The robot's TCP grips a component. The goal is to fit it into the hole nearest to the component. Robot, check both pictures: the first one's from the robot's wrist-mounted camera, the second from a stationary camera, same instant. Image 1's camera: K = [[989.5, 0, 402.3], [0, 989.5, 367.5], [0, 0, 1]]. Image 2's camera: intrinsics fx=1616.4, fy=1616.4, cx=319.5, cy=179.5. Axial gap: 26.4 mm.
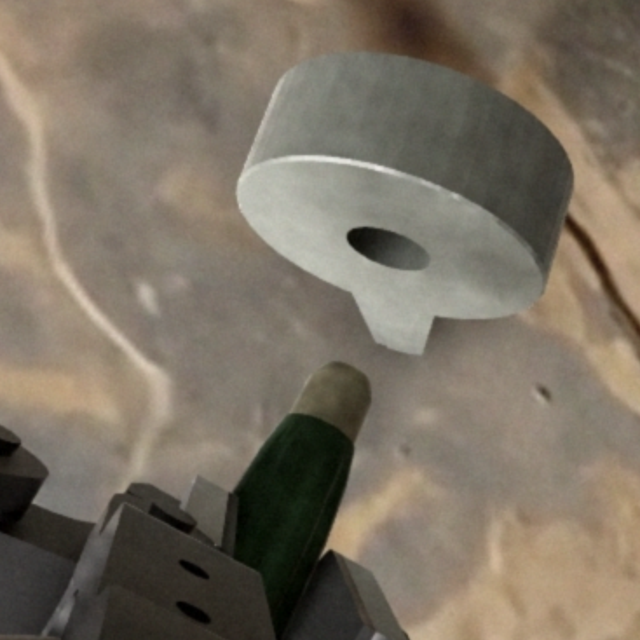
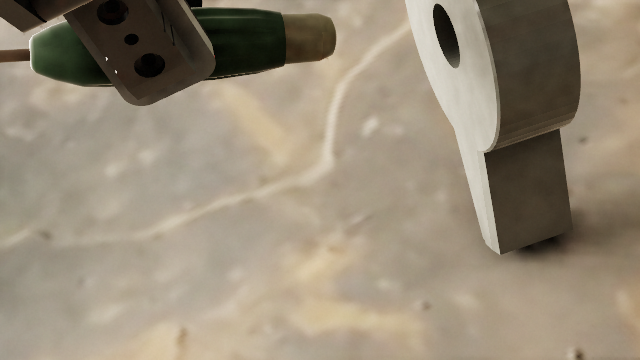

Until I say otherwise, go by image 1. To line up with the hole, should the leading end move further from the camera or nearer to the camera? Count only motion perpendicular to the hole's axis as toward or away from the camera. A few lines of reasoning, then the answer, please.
Image 1: leading end at [349, 372], hole at [388, 249]
Image 2: leading end at [335, 35], hole at [446, 36]
Let g be the gap along the axis, d the offset away from image 1's camera, and s the offset to the right in image 1
s ≈ 0.4 mm
In image 1 it looks 20.8 mm out along the axis: 0.92 g + 0.39 d = 20.8
In image 2 it looks -7.7 mm across the axis (down is positive): 0.87 d + 0.5 s = -7.7
Solving: g = 26.5 mm, d = -9.1 mm
So: Further
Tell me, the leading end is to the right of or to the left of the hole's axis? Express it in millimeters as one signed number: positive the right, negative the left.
0.4
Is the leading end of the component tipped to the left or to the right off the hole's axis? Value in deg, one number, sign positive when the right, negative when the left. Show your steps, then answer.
Leading end at [349, 372]
30 mm back along its center line: [270, 534]
If it were straight, that would be at [289, 550]
The difference has a component of 22.7 px to the left
At about 6.64 px/mm, that's 22.7 / 6.64 = 3.4 mm
Its back end leans asin(3.4 / 30) = 7° that way, so its leading end points to the right
So: 7
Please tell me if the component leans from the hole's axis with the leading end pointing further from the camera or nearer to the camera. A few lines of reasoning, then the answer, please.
If it were straight, the component would be seen about 75° from end-on
It's seen about 63° from end-on
Its back end leans 75 - 63 = 12° nearer to the camera, so its leading end points further from the camera
So: Further
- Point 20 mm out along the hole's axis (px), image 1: [354, 350]
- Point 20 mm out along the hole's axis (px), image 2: [366, 61]
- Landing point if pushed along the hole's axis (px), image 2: [441, 2]
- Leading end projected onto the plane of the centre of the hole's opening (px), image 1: [397, 230]
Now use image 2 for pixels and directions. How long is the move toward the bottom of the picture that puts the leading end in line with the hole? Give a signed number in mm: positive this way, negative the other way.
7.8
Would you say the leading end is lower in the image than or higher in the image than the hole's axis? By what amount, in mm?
Higher, 7.8 mm
